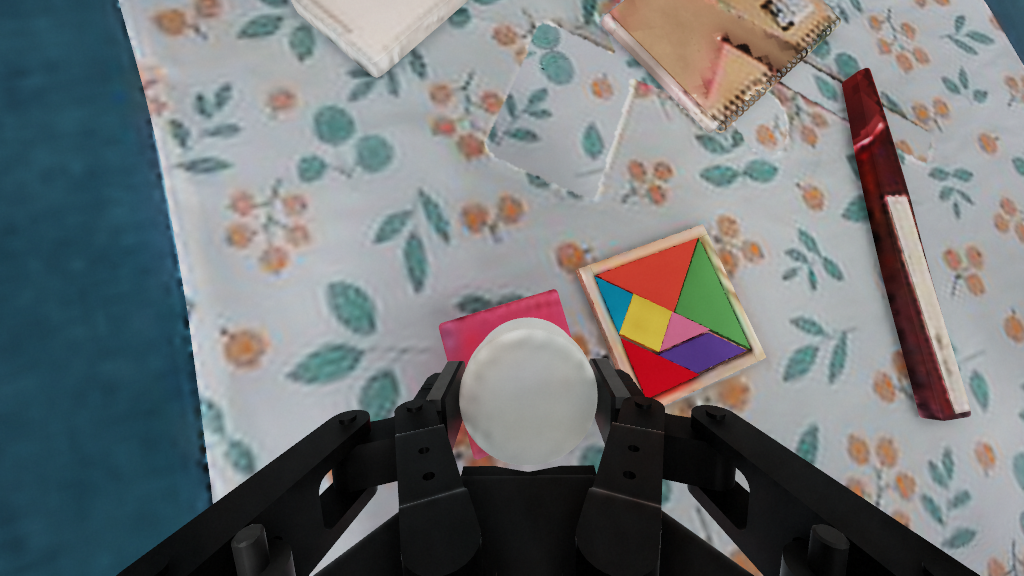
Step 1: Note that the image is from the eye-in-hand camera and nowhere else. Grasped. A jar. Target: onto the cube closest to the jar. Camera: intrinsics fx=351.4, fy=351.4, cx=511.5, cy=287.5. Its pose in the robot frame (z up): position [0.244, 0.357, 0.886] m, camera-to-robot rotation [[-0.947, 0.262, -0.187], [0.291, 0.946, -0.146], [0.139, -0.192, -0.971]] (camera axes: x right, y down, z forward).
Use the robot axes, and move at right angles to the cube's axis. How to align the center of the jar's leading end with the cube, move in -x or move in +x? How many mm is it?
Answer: 0 mm

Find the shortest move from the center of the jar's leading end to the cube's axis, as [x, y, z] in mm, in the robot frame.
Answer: [0.3, -0.3, 0.0]

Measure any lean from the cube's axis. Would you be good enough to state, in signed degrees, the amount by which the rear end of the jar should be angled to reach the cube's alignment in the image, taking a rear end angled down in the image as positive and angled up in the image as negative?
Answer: -20°

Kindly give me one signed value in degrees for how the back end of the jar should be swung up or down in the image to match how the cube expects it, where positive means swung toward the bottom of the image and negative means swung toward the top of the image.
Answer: -20°

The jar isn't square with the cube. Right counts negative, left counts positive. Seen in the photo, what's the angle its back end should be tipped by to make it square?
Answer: -10°

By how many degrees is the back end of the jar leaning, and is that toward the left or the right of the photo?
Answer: 10°, toward the left.

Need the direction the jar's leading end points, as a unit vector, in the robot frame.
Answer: [-0.27, -0.28, -0.92]
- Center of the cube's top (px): [518, 369]
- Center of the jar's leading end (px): [526, 371]
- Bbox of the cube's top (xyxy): [436, 287, 598, 461]
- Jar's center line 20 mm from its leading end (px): [526, 390]
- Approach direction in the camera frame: [-0.14, 0.19, 0.97]
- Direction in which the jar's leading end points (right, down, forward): [0.04, -0.16, 0.99]

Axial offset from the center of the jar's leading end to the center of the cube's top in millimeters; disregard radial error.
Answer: Unclear from nearly end-on: about 19 to 39 mm. A side view would settle it.
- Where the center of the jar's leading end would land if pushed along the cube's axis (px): [518, 369]
